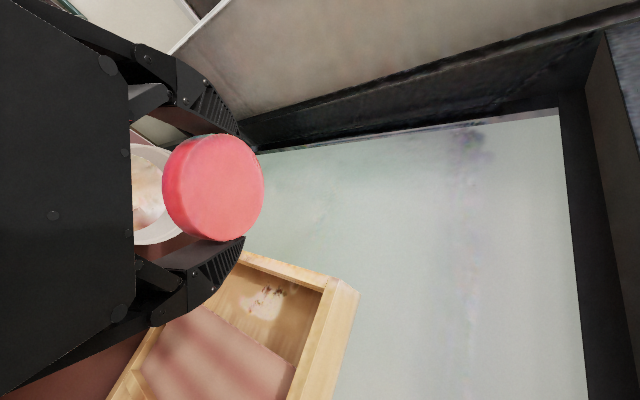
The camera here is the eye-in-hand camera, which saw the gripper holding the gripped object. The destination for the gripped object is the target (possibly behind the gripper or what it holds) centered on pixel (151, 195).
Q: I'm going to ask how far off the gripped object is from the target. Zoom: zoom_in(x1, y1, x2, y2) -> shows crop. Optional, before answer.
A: zoom_in(10, 40, 370, 400)
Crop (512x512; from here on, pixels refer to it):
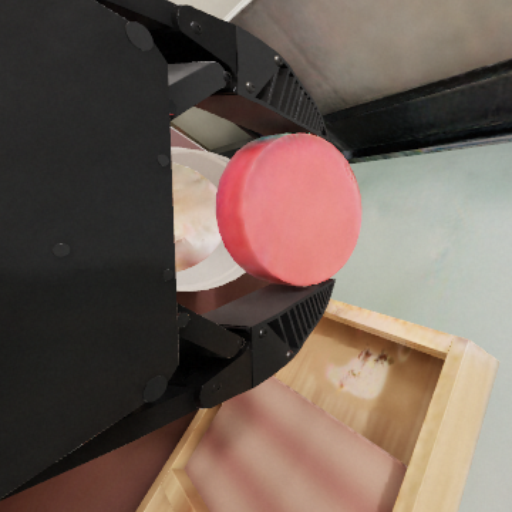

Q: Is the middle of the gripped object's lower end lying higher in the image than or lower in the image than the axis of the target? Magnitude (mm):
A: Higher, 6.5 mm

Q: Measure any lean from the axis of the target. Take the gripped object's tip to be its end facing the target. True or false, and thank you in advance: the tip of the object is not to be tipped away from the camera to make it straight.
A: False

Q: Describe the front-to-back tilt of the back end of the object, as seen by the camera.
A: Leaning away from the camera

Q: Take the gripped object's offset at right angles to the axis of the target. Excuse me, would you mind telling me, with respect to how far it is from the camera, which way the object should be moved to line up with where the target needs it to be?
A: Nearer the camera

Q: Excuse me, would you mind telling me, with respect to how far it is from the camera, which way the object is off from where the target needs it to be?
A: Too far from the camera

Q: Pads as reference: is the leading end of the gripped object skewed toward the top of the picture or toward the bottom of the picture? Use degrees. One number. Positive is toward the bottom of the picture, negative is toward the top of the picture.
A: 0

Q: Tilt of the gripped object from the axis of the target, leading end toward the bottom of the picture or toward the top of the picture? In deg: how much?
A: Down, 1 deg

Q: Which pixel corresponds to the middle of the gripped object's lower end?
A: [291, 210]

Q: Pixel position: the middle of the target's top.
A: [200, 220]

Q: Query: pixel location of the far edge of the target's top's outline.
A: [273, 222]

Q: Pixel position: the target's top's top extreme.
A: [202, 149]

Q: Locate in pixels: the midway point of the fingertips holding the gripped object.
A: [319, 210]

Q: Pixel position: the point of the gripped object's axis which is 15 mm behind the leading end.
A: [314, 210]

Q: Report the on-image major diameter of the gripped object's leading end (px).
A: 148 px

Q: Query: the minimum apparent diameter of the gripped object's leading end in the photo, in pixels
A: 126 px

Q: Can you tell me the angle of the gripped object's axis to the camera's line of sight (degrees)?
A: 41 deg

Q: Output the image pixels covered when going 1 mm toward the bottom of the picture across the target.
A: 2.2

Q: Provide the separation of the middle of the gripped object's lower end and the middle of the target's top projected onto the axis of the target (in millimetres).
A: 20.5 mm

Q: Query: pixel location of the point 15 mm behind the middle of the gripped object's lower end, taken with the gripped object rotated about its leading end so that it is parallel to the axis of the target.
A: [307, 210]

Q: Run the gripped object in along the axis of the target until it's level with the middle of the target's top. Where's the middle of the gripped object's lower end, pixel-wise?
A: [272, 210]

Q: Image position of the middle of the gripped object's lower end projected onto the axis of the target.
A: [217, 222]
